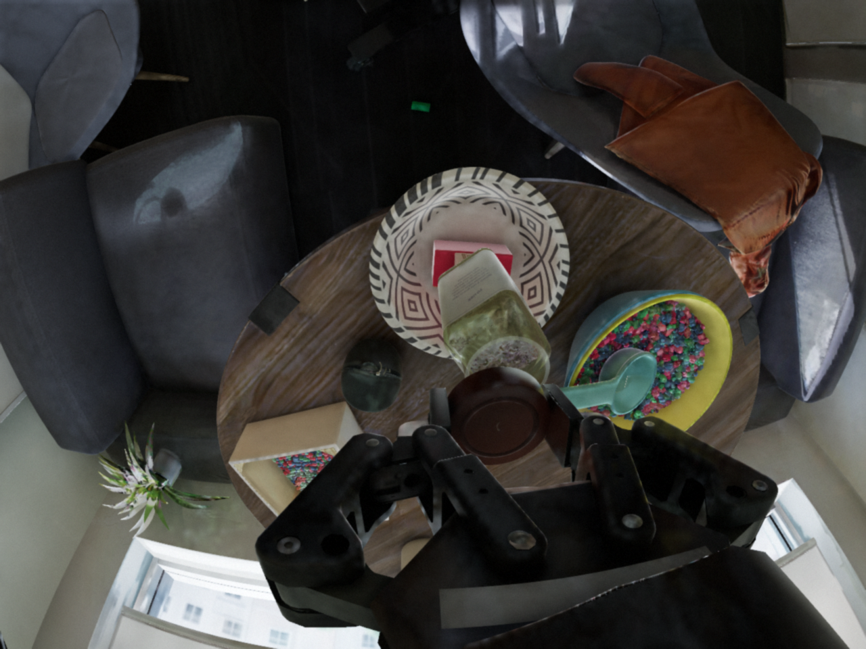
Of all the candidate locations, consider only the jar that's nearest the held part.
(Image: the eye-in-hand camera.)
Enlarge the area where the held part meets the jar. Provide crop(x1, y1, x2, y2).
crop(390, 290, 590, 490)
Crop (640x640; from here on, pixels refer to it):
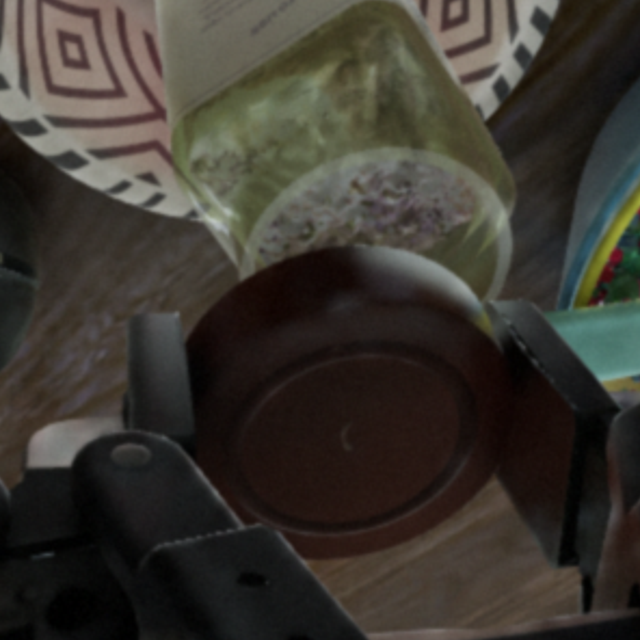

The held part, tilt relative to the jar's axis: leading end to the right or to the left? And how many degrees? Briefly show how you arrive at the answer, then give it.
Leading end at (335, 383)
10 mm back along its center line: (348, 432)
If it were straight, that would be at (347, 433)
The difference has a component of 1.3 px to the right
At about 7.75 px/mm, that's 1.3 / 7.75 = 0.2 mm
Its rear end leans asin(0.2 / 10) = 1° that way, so its leading end points to the left
Answer: 1 degree left

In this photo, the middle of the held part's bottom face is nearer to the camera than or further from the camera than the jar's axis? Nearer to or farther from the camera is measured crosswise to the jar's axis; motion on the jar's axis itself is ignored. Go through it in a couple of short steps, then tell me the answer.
Leading end at (335, 383), jar at (378, 268)
Gap along the axis ≈ 10.6 mm
Pushed straight on, it lands at (323, 335)
Its miss has a component of 48.6 px further from the camera
Scale that way ≈ 5.55 px/mm
Offset = 48.6 / 5.55 = 8.8 mm
Answer: Further

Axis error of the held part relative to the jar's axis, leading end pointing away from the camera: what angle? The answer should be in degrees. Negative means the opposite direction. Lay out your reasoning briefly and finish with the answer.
If it were straight, the held part would be seen about 42° from end-on
It's seen about 41° from end-on
Its rear end leans 42 - 41 = 1° nearer to the camera, so its leading end points further from the camera
Answer: 1

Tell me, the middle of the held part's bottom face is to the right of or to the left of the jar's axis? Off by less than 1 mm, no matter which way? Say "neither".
Left
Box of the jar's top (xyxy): [240, 148, 511, 374]
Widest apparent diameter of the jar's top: 276 px
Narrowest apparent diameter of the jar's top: 218 px
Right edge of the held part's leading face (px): (494, 334)
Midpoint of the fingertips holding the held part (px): (325, 371)
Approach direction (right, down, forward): [-0.03, -0.47, 0.88]
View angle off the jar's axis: 38 degrees
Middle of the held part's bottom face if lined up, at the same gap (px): (393, 315)
